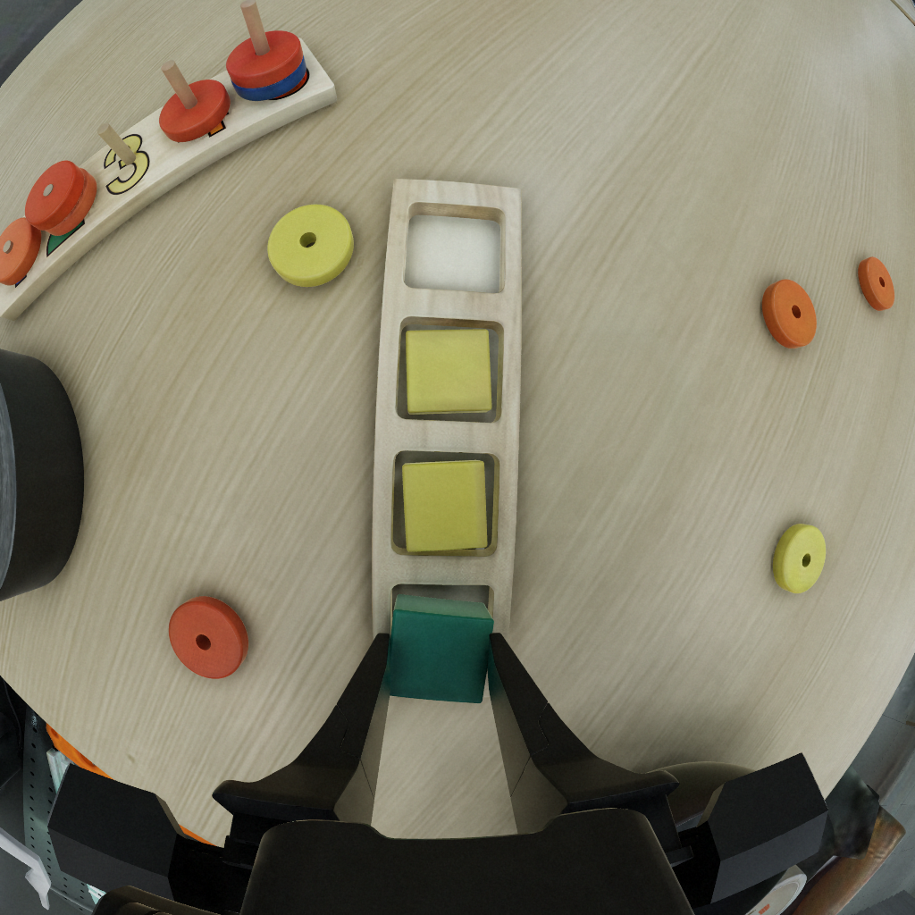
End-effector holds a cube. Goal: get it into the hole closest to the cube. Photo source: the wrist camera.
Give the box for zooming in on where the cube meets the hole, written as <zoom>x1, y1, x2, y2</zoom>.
<zoom>330, 520, 560, 750</zoom>
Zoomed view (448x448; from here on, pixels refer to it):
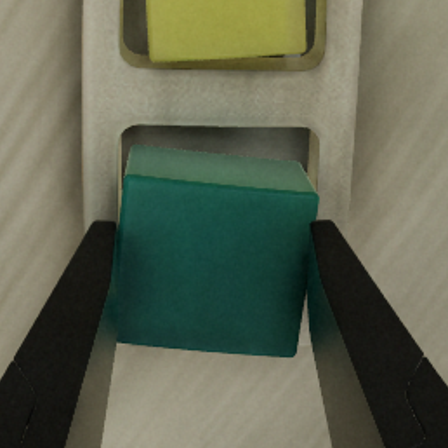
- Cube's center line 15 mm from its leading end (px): (210, 254)
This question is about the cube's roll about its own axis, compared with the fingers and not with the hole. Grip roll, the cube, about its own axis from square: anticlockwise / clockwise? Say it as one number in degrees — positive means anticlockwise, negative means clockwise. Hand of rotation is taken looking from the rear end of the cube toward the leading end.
-6
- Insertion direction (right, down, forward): [-0.09, -0.02, 1.00]
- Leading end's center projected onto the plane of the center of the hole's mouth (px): (206, 223)
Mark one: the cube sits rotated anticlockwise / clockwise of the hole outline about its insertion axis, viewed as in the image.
clockwise
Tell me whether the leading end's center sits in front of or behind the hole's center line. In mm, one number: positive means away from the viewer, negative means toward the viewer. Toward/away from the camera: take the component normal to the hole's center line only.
+0.8
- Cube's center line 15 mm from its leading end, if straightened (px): (210, 260)
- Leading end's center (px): (207, 228)
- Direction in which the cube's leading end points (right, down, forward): [-0.08, 0.07, 0.99]
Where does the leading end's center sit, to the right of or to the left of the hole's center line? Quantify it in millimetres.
Left, 2.2 mm
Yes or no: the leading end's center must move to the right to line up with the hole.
Yes
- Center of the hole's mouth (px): (217, 218)
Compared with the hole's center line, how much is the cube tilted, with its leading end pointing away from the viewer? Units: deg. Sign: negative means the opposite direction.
+5
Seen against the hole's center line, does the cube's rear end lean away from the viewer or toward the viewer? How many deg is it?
Toward, 5°
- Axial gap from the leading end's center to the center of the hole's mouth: 2.9 mm
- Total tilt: 5°
